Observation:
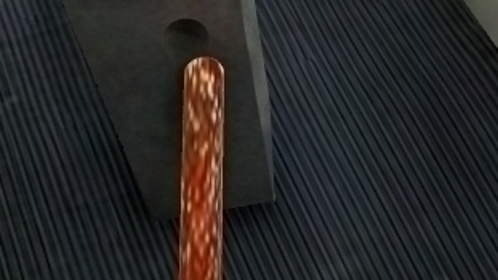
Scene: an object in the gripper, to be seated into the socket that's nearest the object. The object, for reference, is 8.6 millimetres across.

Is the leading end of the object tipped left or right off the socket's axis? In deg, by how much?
1 degree right
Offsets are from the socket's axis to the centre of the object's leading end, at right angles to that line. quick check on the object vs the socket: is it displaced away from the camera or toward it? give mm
away from the camera, 2 mm
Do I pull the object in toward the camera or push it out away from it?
Pull it in toward the camera, 2 mm.
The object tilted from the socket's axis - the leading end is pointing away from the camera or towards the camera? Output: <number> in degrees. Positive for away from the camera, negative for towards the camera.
-8
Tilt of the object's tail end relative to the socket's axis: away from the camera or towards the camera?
Away
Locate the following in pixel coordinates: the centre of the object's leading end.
[204, 71]
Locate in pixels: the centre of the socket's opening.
[185, 40]
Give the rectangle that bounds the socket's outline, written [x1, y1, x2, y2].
[161, 18, 209, 61]
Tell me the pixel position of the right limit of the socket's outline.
[209, 39]
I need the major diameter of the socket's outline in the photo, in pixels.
48
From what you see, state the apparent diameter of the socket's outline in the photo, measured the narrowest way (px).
43
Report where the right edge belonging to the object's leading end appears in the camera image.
[223, 70]
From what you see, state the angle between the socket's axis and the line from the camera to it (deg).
39
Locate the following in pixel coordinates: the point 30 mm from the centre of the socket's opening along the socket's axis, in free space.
[185, 147]
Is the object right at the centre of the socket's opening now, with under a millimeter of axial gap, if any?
No
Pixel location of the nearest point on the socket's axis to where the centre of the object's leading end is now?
[185, 64]
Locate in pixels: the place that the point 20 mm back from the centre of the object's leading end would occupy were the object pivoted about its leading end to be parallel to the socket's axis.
[204, 142]
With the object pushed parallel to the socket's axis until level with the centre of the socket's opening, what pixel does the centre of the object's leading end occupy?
[203, 47]
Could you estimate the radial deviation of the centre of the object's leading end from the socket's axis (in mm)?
4
